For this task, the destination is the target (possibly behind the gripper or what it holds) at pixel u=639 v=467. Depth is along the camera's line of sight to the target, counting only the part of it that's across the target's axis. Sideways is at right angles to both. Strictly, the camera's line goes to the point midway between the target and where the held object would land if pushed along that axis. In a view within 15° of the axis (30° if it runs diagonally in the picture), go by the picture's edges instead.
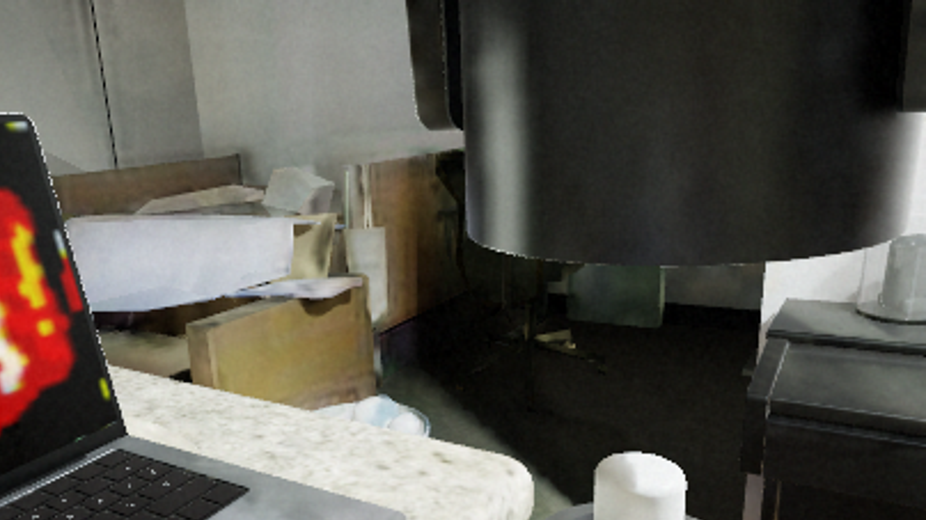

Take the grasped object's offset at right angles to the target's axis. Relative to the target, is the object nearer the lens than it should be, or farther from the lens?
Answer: Farther

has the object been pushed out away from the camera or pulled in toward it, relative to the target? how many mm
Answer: pushed out away from the camera, 3 mm

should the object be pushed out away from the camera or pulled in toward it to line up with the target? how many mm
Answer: pulled in toward the camera, 3 mm

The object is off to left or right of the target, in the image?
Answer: Right

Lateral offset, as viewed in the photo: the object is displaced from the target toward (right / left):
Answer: Right

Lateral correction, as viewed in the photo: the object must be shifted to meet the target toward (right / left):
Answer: Left
